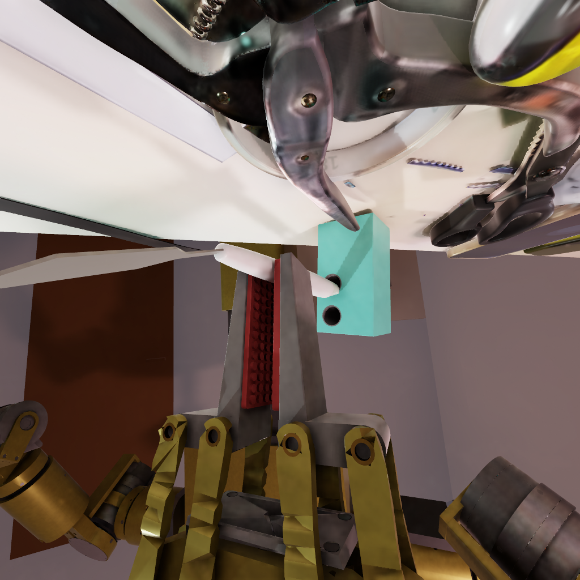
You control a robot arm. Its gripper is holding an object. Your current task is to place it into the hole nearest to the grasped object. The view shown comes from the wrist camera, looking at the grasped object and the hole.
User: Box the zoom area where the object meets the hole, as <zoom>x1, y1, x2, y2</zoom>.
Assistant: <zoom>280, 220, 380, 320</zoom>
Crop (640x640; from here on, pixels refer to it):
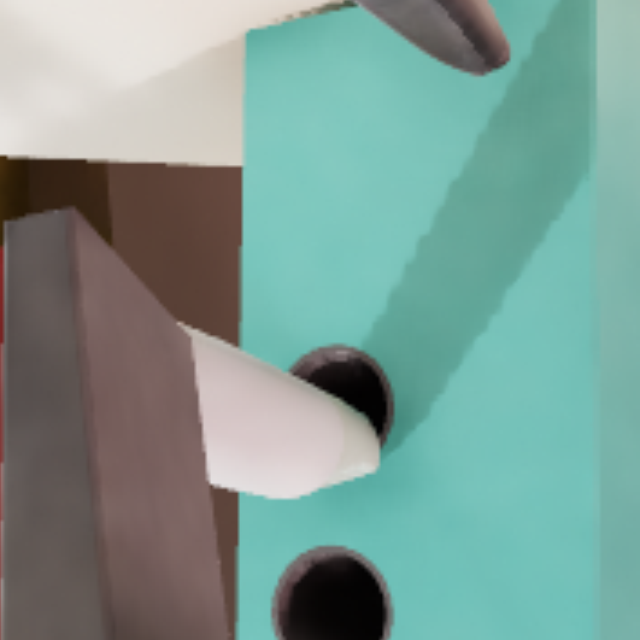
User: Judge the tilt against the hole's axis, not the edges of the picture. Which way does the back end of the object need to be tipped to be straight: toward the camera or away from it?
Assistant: The back end needs to be tipped away from the camera.
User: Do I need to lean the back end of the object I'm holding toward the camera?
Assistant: No.
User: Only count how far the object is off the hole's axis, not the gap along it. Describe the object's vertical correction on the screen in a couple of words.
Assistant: Move it up
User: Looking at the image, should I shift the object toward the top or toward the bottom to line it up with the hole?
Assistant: Shift it toward the top of the image.
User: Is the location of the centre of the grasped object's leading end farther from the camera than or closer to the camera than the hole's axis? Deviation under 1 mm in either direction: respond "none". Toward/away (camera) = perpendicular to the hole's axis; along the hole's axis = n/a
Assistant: closer
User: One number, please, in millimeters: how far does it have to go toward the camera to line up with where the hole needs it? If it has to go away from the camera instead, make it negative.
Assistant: -3 mm
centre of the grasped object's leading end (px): (341, 458)
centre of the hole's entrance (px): (332, 411)
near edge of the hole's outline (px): (386, 420)
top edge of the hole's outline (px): (343, 352)
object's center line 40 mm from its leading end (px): (241, 425)
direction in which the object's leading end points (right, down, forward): [0.42, 0.09, 0.90]
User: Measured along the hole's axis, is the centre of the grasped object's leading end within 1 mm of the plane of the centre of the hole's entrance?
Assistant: yes
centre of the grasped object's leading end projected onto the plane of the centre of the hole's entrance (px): (344, 459)
